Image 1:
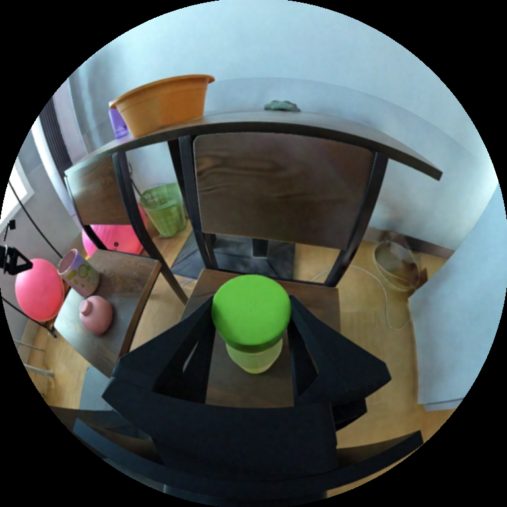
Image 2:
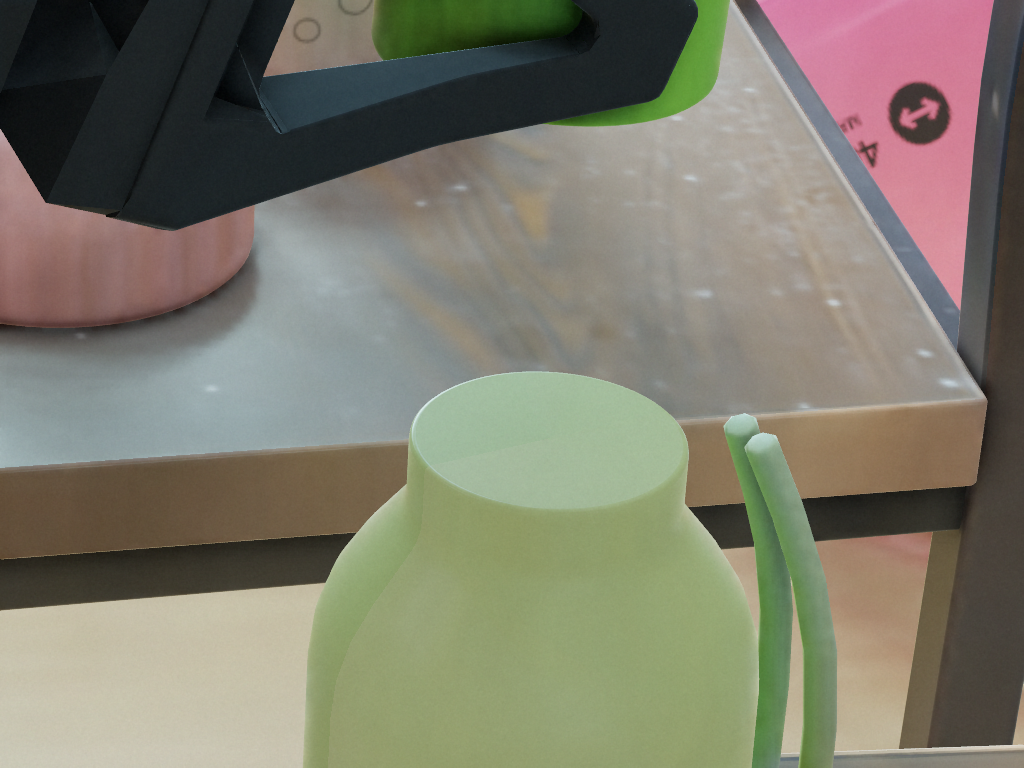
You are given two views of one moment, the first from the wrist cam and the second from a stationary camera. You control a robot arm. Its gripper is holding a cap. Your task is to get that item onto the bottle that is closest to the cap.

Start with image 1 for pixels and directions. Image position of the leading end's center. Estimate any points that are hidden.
[251, 320]
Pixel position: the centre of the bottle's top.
[253, 334]
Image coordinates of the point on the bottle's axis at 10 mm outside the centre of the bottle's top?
[253, 332]
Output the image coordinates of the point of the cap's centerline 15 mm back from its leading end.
[251, 310]
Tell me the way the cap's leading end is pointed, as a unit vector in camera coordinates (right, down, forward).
[0.02, 0.70, 0.72]
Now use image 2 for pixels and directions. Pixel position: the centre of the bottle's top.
[549, 437]
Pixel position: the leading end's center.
[544, 55]
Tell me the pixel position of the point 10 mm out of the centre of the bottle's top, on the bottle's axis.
[553, 378]
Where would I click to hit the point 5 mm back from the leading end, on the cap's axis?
[548, 21]
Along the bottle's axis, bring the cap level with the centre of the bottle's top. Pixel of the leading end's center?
[520, 443]
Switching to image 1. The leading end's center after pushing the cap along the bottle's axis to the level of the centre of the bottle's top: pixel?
[253, 338]
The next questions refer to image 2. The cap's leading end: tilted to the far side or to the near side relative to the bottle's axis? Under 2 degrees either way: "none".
none
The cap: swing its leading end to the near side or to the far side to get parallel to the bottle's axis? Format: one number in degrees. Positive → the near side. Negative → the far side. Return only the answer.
-1
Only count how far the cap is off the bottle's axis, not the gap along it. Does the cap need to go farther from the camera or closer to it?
Farther from the camera, by 2 mm.
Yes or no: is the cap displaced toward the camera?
Yes
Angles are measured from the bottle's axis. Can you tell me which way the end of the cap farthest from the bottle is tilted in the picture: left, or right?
Right
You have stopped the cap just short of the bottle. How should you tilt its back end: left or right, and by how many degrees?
Left, 4°
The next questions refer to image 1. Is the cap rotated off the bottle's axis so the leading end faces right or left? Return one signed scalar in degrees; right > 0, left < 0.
0
